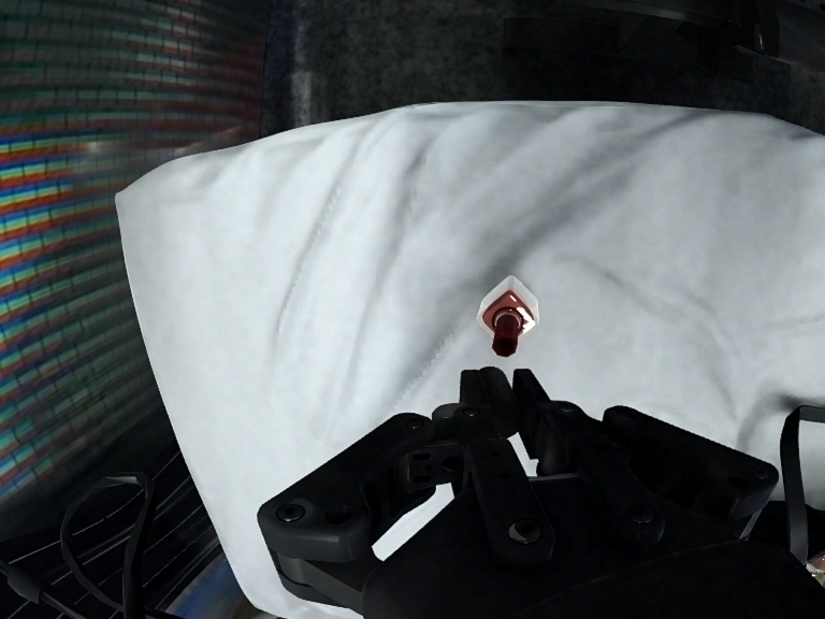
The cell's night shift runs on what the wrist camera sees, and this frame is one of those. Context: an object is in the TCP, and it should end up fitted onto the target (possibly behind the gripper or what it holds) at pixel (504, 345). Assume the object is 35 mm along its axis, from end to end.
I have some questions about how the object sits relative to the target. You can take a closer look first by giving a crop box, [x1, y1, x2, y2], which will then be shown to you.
[400, 310, 570, 480]
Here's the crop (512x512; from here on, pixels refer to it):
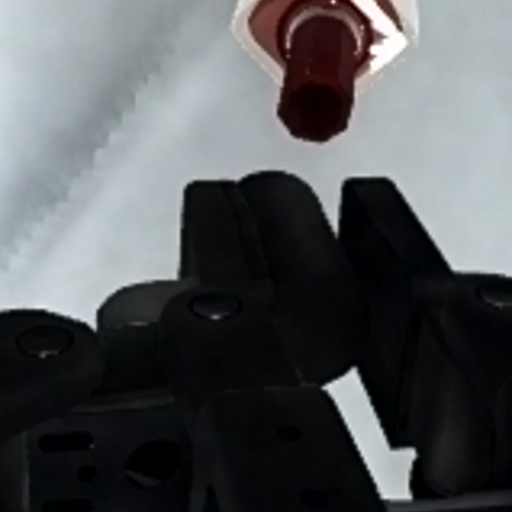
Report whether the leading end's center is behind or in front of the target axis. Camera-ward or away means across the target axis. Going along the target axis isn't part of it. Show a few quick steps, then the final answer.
Leading end at [266, 221], target at [314, 108]
Gap along the axis ≈ 22.3 mm
Pushed straight on, it lands at [279, 154]
Its miss has a component of 51.1 px away from the viewer
Scale that way ≈ 5.5 px/mm
Offset = 51.1 / 5.5 = 9.3 mm
Answer: Behind
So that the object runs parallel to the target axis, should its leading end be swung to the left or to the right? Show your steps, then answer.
Leading end at [266, 221]
30 mm back along its center line: [303, 317]
If it were straight, that would be at [243, 334]
The difference has a component of 55.2 px to the right
At about 7.75 px/mm, that's 55.2 / 7.75 = 7.1 mm
Its back end leans asin(7.1 / 30) = 14° that way, so its leading end points to the left
Answer: Right
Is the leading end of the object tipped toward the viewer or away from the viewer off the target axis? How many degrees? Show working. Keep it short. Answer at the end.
Leading end at [266, 221]
30 mm back along its center line: [303, 317]
If it were straight, that would be at [243, 334]
The difference has a component of 22.4 px toward the viewer
At about 6.37 px/mm, that's 22.4 / 6.37 = 3.5 mm
Its back end leans asin(3.5 / 30) = 7° that way, so its leading end points away from the viewer
Answer: Away, 7°
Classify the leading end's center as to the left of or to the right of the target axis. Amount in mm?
Left, 4.5 mm
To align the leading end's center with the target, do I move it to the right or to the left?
Right
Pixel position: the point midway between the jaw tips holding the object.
[282, 243]
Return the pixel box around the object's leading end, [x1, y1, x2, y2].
[211, 169, 321, 271]
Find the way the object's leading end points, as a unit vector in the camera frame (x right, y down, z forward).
[0.01, -0.25, 0.97]
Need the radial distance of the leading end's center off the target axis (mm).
10.3 mm
